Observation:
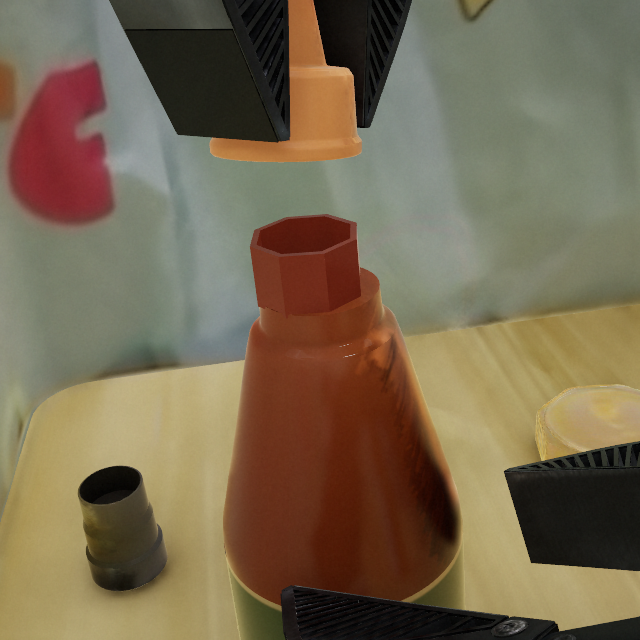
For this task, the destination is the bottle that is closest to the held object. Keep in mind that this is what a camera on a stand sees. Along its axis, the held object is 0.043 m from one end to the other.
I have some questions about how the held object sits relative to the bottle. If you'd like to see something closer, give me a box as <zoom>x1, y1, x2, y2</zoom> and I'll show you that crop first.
<zoom>190, 80, 450, 340</zoom>
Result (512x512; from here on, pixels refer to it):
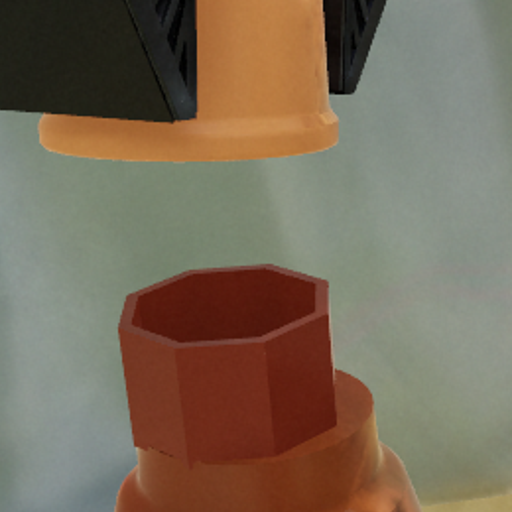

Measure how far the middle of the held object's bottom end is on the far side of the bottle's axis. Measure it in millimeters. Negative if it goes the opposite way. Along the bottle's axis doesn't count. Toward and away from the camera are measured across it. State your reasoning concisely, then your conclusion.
Lower end at (189, 144), bottle at (224, 303)
Gap along the axis ≈ 18.3 mm
Pushed straight on, it lands at (207, 301)
Its miss has a component of 4.5 px to the far side
Scale that way ≈ 3.28 px/mm
Offset = 4.5 / 3.28 = 1.4 mm
=> 1.4

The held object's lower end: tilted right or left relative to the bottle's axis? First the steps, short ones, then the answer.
Lower end at (189, 144)
10 mm back along its center line: (188, 49)
If it were straight, that would be at (179, 52)
The difference has a component of 9.0 px right
At about 9.42 px/mm, that's 9.0 / 9.42 = 1.0 mm
Its rear end leans asin(1.0 / 10) = 6° that way, so its lower end points left
=> Left

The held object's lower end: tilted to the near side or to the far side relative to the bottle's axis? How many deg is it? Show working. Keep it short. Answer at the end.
Lower end at (189, 144)
10 mm back along its center line: (188, 49)
If it were straight, that would be at (179, 52)
The difference has a component of 3.9 px to the far side
At about 2.26 px/mm, that's 3.9 / 2.26 = 1.7 mm
Its rear end leans asin(1.7 / 10) = 10° that way, so its lower end points to the near side
=> 10 degrees to the near side

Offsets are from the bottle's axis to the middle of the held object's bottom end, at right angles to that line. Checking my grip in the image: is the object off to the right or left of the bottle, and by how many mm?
Left, 1.9 mm
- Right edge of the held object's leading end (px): (338, 143)
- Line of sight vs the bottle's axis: 68 degrees
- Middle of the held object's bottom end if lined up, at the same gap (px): (207, 146)
